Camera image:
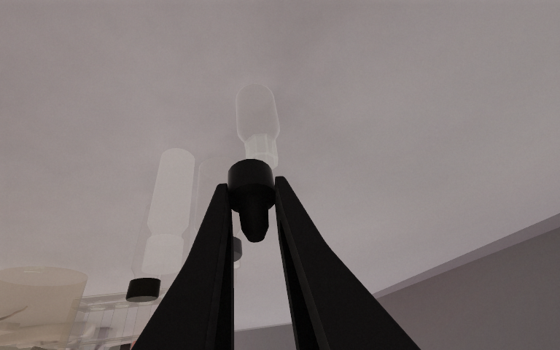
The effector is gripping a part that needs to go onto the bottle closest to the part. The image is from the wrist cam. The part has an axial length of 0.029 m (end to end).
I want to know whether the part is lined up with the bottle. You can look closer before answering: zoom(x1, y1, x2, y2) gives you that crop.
zoom(170, 100, 310, 240)
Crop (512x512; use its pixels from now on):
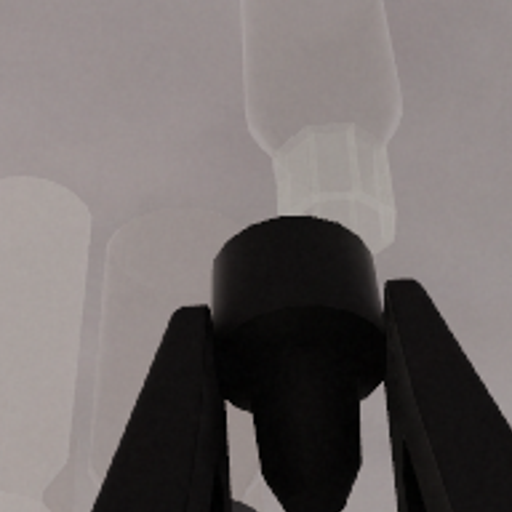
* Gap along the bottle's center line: 4 mm
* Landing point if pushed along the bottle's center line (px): (291, 246)
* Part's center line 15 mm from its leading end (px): (301, 381)
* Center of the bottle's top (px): (337, 231)
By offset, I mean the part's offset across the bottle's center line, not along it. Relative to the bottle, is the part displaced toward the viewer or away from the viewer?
Away from the viewer
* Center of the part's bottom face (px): (293, 276)
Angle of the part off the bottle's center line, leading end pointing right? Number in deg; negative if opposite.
0
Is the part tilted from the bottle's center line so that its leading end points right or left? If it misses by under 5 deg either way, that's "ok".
ok
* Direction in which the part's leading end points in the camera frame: [-0.14, -0.70, 0.70]
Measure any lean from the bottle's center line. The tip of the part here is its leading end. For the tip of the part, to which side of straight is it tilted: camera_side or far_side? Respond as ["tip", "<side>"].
["tip", "far_side"]
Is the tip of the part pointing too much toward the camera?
No
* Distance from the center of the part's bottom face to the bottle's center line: 6 mm
